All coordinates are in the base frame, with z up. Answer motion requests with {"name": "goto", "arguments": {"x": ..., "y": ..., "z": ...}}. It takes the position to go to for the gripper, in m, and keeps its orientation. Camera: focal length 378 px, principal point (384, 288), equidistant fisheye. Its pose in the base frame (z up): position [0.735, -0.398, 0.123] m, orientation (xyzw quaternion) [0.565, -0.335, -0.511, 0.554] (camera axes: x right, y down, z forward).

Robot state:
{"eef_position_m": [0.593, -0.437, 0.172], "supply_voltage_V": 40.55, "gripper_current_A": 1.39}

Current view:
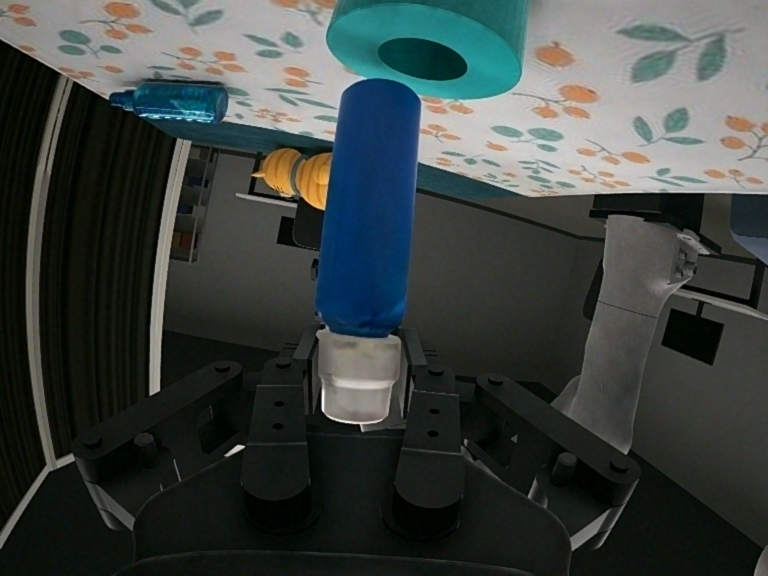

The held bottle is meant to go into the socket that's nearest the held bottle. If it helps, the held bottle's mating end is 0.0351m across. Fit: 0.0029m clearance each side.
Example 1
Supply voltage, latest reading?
40.55 V
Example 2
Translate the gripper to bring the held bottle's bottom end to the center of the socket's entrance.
{"name": "goto", "arguments": {"x": 0.596, "y": -0.451, "z": 0.150}}
